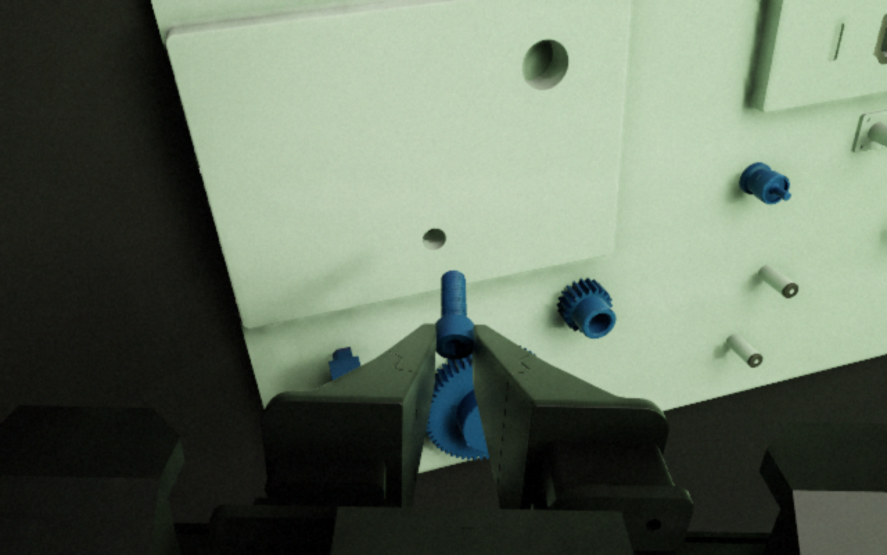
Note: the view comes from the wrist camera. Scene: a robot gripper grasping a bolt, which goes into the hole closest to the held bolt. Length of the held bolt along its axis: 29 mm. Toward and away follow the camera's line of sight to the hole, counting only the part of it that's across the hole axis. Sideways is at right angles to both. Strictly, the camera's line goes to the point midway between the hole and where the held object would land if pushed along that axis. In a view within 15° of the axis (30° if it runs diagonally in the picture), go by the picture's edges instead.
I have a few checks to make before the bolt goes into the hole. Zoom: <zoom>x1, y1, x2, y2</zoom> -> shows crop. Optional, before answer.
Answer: <zoom>370, 160, 560, 350</zoom>
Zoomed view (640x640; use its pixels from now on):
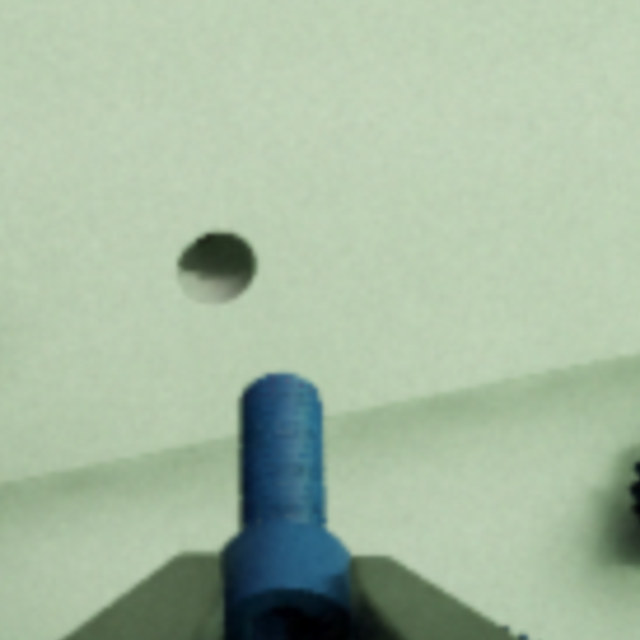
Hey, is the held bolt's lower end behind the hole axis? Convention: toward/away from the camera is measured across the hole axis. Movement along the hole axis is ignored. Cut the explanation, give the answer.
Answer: No
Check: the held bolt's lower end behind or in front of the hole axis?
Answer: In front
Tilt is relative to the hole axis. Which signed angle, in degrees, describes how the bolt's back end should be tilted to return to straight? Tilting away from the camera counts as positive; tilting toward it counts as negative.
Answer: -9°
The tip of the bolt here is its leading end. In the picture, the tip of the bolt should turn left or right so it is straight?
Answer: left
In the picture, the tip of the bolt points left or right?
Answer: right
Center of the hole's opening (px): (216, 269)
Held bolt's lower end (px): (280, 401)
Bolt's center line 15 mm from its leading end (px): (284, 517)
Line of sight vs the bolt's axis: 46 deg
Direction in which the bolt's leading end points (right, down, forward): [-0.01, -0.72, 0.69]
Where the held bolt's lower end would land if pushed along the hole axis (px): (198, 250)
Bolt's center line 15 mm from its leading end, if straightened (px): (324, 481)
